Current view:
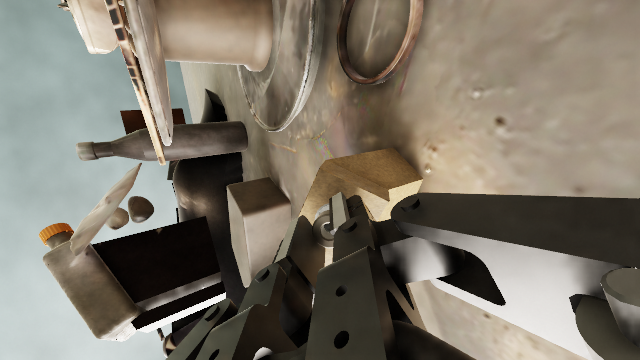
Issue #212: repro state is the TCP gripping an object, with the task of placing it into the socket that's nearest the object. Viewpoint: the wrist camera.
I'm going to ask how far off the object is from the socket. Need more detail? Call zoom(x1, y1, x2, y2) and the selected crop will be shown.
zoom(270, 170, 370, 270)
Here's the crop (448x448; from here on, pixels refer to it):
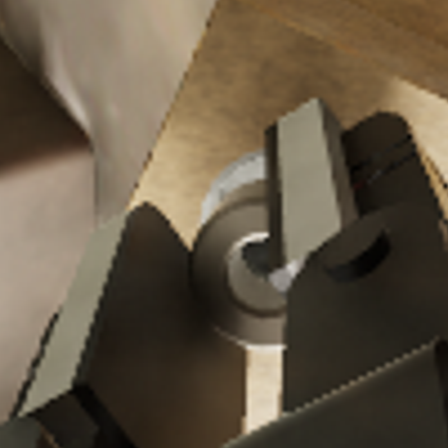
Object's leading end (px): (275, 247)
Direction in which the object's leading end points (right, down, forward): [0.16, -0.09, 0.98]
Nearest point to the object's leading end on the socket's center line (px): (288, 256)
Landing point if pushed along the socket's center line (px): (282, 227)
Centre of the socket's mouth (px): (295, 235)
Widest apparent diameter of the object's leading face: 147 px
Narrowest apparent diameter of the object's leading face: 139 px
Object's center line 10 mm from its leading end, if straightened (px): (258, 294)
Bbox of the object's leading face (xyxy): [203, 176, 348, 318]
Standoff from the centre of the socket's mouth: 4.9 mm
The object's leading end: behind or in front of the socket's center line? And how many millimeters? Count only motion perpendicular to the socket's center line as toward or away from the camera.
0.5 mm in front
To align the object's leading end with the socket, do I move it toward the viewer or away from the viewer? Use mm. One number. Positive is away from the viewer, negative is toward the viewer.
0.5
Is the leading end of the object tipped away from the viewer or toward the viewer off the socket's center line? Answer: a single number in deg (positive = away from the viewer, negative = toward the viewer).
14
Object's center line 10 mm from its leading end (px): (265, 274)
